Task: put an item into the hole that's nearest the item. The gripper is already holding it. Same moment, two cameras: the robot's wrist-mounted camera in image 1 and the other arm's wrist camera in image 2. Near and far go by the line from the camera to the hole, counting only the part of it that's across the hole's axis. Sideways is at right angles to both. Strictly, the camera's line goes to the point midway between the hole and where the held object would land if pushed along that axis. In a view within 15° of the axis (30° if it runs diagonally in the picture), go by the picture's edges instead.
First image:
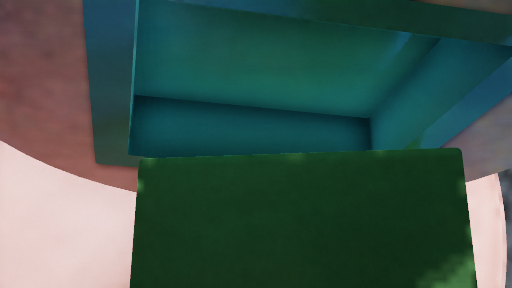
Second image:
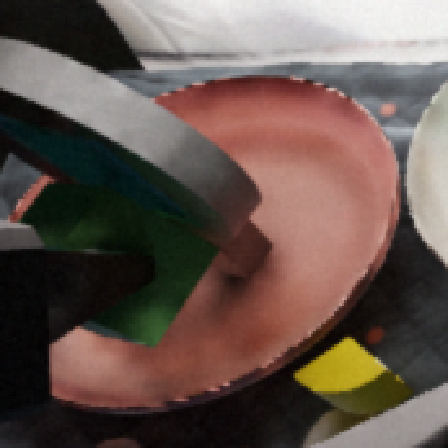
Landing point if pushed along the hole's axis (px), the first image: (301, 159)
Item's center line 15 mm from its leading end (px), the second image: (115, 245)
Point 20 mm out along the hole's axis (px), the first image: (291, 230)
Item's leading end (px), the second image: (136, 215)
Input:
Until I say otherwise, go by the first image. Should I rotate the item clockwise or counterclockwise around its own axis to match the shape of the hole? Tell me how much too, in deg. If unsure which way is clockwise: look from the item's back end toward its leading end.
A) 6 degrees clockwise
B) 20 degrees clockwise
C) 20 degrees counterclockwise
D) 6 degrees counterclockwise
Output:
B
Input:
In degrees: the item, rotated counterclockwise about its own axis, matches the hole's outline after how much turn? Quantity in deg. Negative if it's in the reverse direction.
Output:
-20
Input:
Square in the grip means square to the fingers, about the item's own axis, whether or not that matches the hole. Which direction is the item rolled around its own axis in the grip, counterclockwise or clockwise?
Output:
Counterclockwise
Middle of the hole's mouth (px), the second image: (96, 172)
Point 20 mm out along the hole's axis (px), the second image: (63, 210)
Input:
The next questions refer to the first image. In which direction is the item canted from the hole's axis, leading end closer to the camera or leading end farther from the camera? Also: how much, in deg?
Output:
Closer, 4 degrees
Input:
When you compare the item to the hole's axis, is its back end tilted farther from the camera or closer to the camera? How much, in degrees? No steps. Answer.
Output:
Farther, 4 degrees
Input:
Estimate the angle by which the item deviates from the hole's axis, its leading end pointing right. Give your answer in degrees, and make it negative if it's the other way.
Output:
0
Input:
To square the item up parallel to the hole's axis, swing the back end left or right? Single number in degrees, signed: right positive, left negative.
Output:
0
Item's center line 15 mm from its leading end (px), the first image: (304, 271)
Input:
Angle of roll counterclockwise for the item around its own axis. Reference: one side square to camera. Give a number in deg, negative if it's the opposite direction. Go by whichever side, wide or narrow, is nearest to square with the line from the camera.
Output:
+3
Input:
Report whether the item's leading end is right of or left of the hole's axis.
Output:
Right
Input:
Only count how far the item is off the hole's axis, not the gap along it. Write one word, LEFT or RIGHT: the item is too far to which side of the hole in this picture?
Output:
RIGHT
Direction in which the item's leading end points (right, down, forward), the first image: [0.00, -0.94, 0.33]
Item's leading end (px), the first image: (302, 192)
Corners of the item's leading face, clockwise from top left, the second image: (47, 181), (106, 185), (221, 248), (162, 241)
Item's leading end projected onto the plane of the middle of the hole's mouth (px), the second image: (147, 203)
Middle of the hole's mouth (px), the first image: (288, 111)
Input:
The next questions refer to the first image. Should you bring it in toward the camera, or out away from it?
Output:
In toward the camera
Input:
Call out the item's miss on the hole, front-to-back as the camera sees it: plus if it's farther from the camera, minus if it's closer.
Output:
+21.6 mm
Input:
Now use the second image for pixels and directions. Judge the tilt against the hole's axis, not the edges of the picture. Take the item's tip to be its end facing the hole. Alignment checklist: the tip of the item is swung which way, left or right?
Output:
left
